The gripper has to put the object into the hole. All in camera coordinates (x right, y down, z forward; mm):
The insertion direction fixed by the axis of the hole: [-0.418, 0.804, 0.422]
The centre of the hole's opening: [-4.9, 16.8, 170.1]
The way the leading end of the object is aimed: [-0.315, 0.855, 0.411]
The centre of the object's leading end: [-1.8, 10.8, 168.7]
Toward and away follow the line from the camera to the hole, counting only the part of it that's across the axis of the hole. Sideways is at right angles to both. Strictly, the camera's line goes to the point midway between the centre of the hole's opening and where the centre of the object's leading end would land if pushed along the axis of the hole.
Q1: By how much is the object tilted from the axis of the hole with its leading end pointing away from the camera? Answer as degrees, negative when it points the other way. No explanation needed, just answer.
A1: 0

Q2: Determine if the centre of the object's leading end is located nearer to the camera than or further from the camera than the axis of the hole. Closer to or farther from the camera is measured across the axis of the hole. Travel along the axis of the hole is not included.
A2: Further

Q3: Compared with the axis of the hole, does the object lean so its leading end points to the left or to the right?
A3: Right
